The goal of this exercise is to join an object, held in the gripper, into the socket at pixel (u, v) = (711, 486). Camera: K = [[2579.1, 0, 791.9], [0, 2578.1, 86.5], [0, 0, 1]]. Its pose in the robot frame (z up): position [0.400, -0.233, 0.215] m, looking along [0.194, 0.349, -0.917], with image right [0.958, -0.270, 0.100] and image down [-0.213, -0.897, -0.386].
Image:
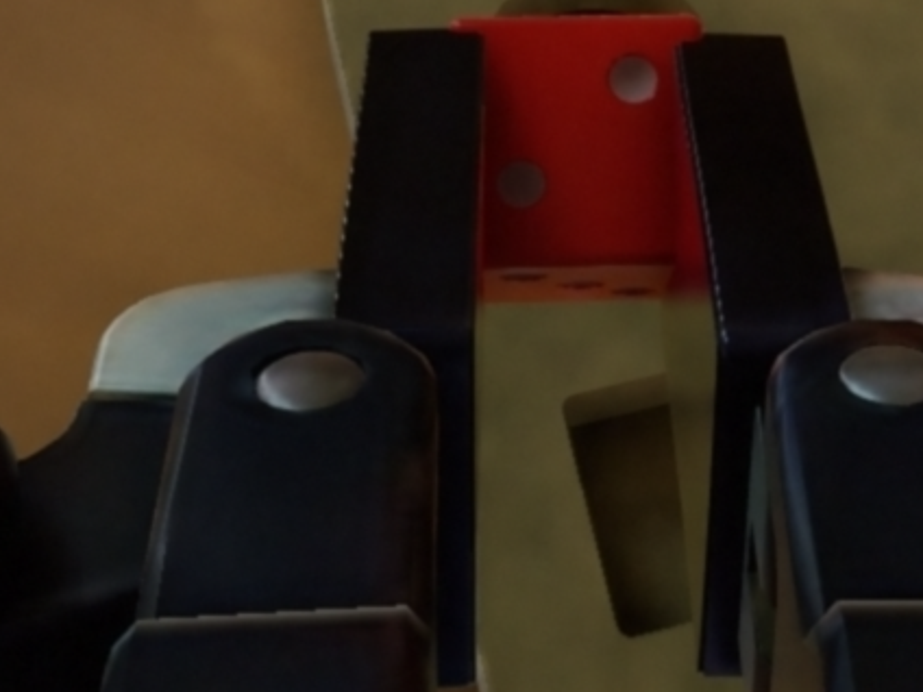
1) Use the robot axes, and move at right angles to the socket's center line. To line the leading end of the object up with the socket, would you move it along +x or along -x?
+x

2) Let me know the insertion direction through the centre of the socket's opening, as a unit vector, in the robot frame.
[0.00, 0.00, -1.00]

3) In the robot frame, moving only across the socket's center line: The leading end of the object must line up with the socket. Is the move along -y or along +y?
-y

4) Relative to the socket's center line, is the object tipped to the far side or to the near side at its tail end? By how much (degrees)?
Near side, 10°

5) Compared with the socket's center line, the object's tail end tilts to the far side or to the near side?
Near side

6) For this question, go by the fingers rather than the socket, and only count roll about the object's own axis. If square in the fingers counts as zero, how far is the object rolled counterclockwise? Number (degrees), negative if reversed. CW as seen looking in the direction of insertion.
1

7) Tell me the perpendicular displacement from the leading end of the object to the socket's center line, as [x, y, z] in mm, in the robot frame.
[7.7, -14.6, 0.0]

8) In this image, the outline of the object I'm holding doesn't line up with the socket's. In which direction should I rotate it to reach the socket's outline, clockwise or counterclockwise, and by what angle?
Counterclockwise, 13°.

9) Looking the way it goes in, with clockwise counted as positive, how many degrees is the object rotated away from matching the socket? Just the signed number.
+13

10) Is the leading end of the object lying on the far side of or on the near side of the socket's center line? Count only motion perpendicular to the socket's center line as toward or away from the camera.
Far side

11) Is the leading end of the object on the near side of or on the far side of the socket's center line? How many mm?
Far side, 10.3 mm

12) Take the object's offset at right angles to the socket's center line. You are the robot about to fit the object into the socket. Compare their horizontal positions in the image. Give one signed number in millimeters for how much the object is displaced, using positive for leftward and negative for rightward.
+12.9 mm

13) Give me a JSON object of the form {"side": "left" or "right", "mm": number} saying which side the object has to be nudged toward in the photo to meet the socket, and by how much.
{"side": "right", "mm": 12.9}

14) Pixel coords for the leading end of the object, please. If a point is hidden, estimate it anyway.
(575, 186)

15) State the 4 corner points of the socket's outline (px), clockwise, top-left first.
(558, 398), (797, 340), (866, 576), (620, 640)

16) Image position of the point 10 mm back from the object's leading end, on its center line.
(577, 156)

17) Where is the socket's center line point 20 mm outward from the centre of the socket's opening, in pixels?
(732, 415)

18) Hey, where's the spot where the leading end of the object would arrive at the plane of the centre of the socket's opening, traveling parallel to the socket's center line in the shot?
(565, 331)

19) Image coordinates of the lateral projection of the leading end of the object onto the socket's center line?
(746, 365)

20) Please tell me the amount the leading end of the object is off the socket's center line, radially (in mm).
16.5 mm
